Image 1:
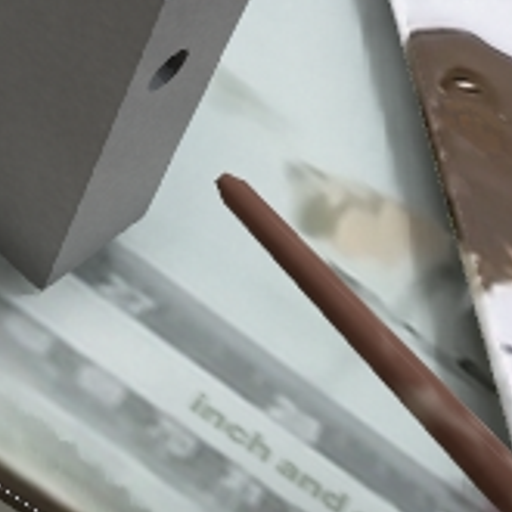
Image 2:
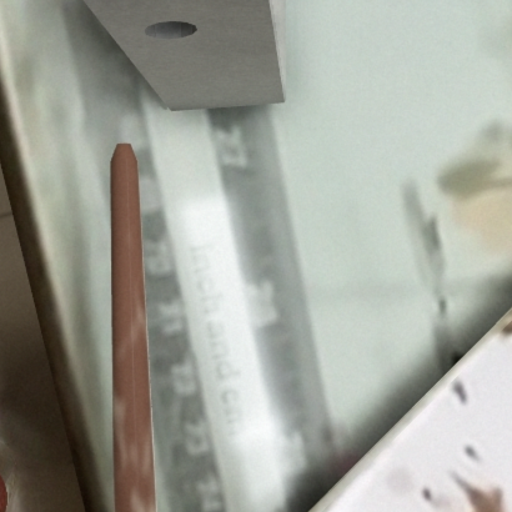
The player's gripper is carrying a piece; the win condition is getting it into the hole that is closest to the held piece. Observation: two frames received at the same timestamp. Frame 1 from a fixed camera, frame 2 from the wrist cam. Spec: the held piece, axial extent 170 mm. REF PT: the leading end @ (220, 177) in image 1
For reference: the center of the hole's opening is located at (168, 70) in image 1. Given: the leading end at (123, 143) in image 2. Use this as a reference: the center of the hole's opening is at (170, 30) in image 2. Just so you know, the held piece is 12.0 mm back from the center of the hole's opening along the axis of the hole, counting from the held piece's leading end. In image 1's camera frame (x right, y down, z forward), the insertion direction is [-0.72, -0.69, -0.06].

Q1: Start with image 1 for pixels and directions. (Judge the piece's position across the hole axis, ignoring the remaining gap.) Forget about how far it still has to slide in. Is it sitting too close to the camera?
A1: Yes
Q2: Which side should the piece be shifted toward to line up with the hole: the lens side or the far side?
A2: the far side
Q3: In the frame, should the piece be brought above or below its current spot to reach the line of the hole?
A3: Above
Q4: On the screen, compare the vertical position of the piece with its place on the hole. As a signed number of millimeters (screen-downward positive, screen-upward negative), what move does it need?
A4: -4.2 mm
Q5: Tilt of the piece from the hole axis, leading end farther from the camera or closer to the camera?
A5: Closer
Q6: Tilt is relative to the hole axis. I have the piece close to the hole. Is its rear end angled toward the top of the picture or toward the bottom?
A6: Bottom
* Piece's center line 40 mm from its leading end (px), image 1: (490, 466)
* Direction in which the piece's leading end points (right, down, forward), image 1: [-0.67, -0.73, -0.12]
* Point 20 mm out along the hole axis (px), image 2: (173, 212)
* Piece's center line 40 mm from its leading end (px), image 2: (134, 483)
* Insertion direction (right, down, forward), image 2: [-0.02, -1.00, -0.08]
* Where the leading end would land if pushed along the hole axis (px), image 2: (121, 34)
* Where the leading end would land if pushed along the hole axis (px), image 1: (132, 93)
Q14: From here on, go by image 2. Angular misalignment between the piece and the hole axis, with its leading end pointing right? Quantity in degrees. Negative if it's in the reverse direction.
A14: 0
